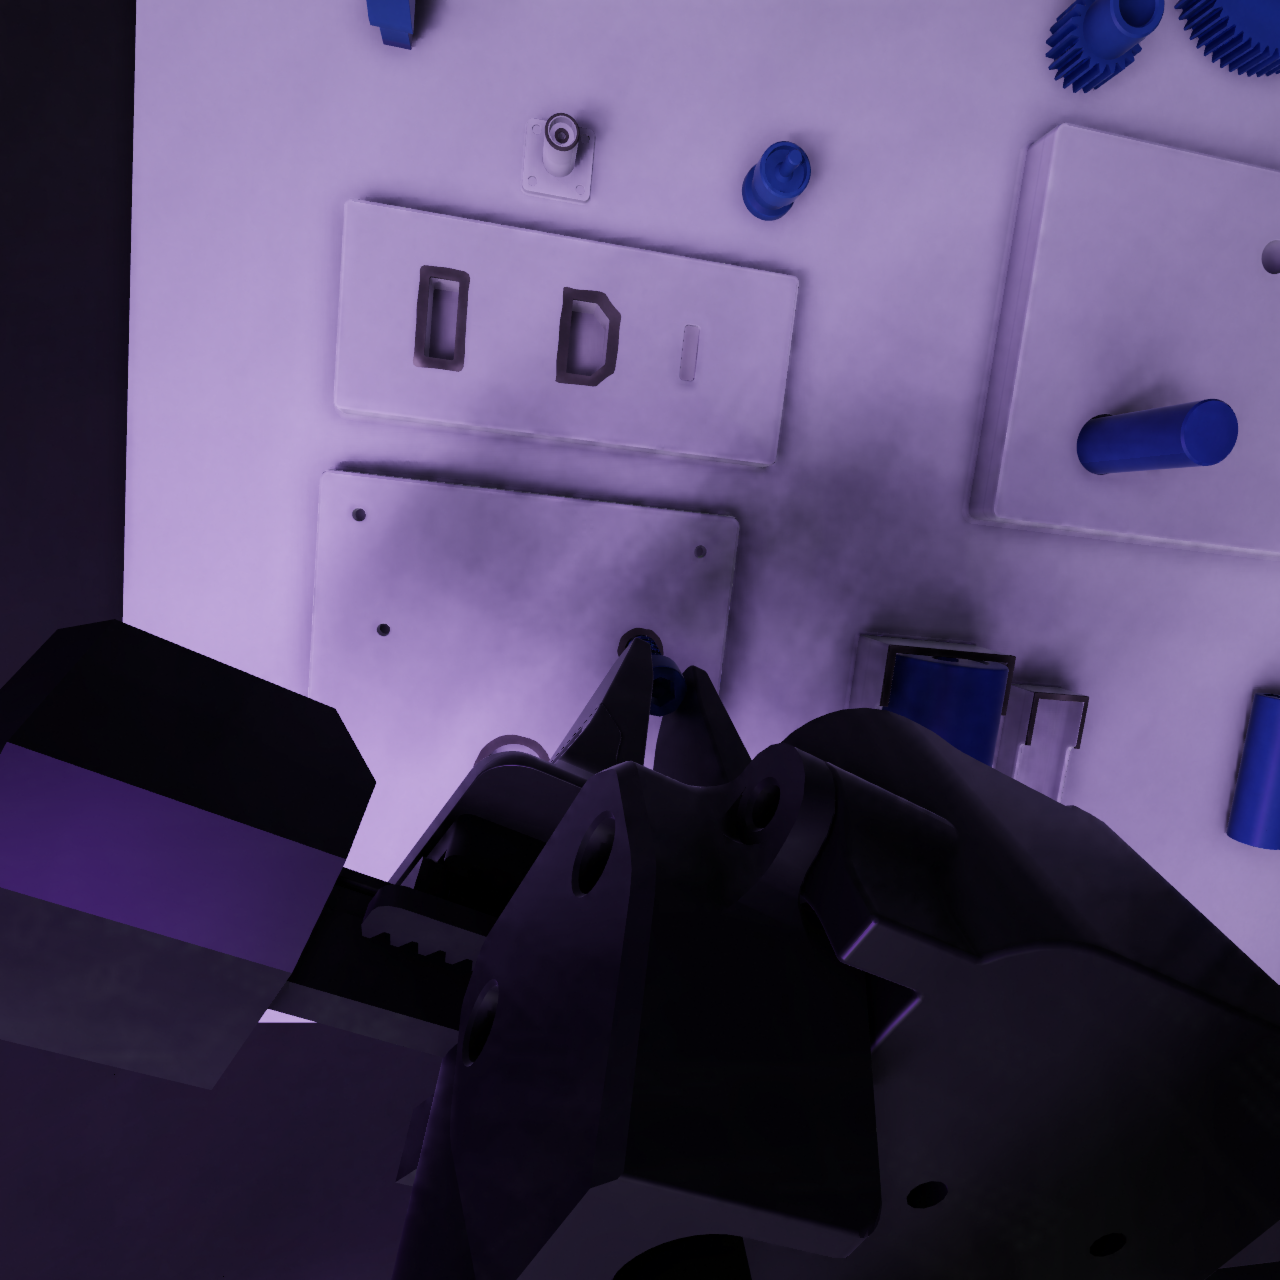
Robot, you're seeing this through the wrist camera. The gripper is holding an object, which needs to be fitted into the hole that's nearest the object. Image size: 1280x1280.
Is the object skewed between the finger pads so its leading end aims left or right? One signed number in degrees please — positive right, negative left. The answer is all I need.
+2

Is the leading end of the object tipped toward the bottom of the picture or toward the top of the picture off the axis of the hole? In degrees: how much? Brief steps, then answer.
Leading end at x=641, y=649
20 mm back along its center line: x=652, y=677
If it were straight, that would be at x=654, y=662
The difference has a component of 14.9 px toward the bottom of the picture
At about 4.09 px/mm, that's 14.9 / 4.09 = 3.6 mm
Its tail end leans asin(3.6 / 20) = 10° that way, so its leading end points toward the top of the picture
Answer: 10 degrees up

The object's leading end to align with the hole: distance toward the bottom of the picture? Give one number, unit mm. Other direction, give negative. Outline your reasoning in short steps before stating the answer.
Leading end at x=641, y=649, hole at x=640, y=650
Gap along the axis ≈ 10.0 mm
Pushed straight in, it lands at x=635, y=643
Its miss has a component of 7.1 px toward the top of the picture
Scale that way ≈ 3.56 px/mm
Offset = 7.1 / 3.56 = 2.0 mm
Answer: +2.0

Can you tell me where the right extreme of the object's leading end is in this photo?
x=656, y=649

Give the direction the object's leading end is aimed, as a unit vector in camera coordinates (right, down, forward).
[-0.13, -0.33, 0.94]

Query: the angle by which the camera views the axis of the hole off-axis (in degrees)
13

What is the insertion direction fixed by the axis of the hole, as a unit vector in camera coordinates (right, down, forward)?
[-0.16, -0.15, 0.98]
